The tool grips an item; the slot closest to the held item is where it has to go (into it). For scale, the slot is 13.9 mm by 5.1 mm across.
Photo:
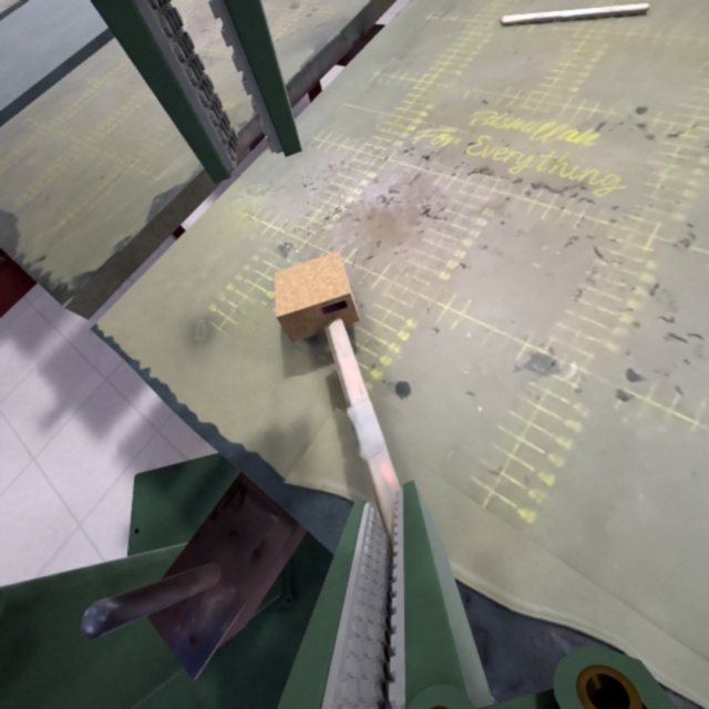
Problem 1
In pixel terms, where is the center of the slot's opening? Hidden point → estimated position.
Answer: (334, 307)
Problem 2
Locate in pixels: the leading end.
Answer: (332, 321)
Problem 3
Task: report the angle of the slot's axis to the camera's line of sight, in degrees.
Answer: 41°
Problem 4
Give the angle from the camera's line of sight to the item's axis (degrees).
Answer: 48°
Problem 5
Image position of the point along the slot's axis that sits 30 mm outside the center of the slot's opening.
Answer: (342, 346)
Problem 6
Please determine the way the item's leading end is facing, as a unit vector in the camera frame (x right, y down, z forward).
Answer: [-0.27, -0.77, 0.58]
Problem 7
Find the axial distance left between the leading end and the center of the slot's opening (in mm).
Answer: 5 mm
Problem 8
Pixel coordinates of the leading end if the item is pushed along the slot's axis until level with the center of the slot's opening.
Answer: (331, 314)
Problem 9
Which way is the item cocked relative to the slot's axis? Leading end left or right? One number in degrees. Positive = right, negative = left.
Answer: -5
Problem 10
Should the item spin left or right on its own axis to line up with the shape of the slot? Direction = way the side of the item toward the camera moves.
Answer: right
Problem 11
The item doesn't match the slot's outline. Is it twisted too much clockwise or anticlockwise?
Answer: anticlockwise
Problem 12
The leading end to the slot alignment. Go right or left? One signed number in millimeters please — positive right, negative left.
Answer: 3
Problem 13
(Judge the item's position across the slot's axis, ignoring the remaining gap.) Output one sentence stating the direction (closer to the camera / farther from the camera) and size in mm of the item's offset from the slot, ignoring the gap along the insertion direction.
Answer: The item is 5 mm farther from the camera.
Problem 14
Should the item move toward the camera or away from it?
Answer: toward
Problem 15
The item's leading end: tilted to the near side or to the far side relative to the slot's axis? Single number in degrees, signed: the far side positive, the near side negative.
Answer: -4
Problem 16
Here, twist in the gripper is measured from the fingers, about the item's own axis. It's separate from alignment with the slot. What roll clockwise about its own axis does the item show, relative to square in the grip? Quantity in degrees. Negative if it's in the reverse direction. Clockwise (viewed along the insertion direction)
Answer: -5
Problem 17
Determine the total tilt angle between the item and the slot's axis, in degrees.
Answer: 6°
